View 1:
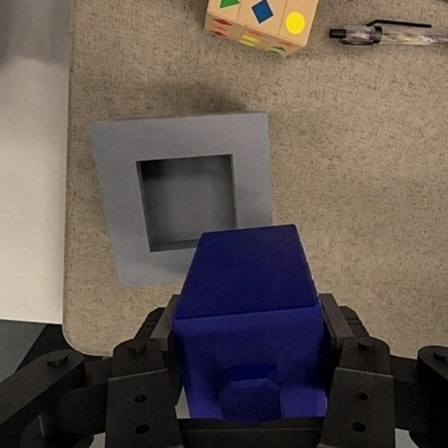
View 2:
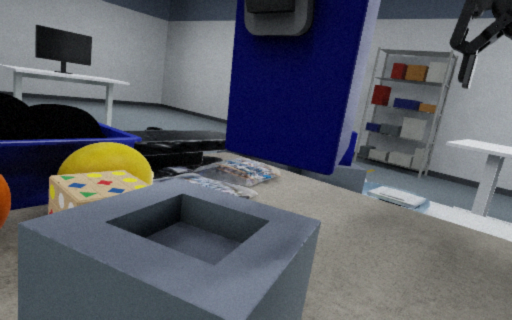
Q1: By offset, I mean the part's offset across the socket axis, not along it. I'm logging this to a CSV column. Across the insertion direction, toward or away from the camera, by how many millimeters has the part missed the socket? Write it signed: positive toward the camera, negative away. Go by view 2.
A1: -14

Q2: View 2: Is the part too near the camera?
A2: No

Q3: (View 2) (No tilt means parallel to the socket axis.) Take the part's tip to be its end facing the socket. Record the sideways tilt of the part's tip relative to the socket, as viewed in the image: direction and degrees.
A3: Right, 2.2°

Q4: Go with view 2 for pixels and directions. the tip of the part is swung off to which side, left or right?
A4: right

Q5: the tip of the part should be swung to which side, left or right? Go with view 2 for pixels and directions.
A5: left

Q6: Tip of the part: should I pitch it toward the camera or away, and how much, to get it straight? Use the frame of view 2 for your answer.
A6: Toward, 7.9°

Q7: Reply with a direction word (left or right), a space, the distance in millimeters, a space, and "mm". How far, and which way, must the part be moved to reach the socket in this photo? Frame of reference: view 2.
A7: left 36 mm
